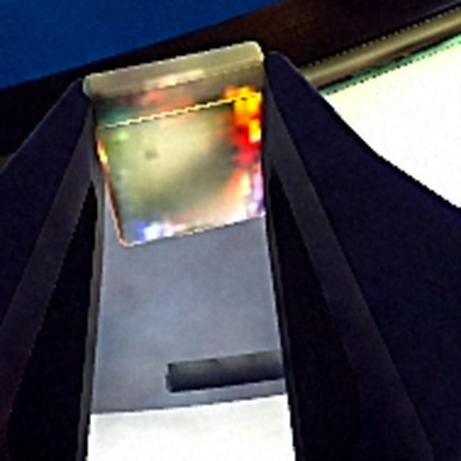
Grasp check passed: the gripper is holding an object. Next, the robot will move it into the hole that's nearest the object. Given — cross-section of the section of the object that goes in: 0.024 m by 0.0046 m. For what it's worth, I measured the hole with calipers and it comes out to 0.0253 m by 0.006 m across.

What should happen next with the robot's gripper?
Turn the object 7.6 degrees clockwise, as seen from its back end. Move the object 5.0 mm right and 16.0 mm toward the camera. Then slide it straight in.
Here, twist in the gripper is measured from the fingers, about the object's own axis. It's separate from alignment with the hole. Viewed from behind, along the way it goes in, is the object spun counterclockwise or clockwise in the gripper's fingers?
counterclockwise
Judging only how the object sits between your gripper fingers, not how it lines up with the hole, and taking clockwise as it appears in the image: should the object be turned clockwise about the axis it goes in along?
Yes
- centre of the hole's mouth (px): [244, 369]
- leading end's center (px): [194, 222]
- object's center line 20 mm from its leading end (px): [183, 136]
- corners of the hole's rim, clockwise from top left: [164, 363], [320, 342], [326, 371], [166, 393]
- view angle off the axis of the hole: 29.7 degrees
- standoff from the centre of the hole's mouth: 21.3 mm
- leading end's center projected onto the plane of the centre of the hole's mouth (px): [205, 297]
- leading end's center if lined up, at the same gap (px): [238, 299]
